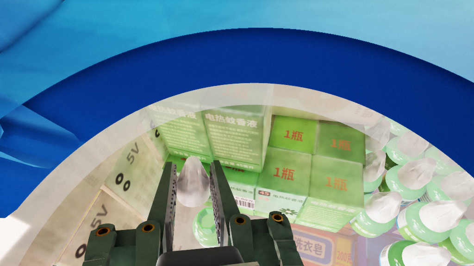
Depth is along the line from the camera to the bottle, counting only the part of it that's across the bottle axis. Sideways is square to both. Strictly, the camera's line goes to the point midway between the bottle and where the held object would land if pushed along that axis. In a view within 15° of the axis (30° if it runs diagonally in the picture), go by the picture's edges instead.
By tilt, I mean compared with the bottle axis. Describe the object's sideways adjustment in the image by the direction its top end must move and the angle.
Left, 15°
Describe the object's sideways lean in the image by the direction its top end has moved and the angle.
Right, 15°
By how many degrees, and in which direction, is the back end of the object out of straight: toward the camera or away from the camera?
9°, away from the camera
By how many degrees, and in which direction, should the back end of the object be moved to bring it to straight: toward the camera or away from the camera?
9°, toward the camera
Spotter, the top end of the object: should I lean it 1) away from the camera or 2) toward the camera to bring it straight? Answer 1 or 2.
2
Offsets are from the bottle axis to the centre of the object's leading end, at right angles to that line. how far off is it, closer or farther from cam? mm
farther, 8.1 mm
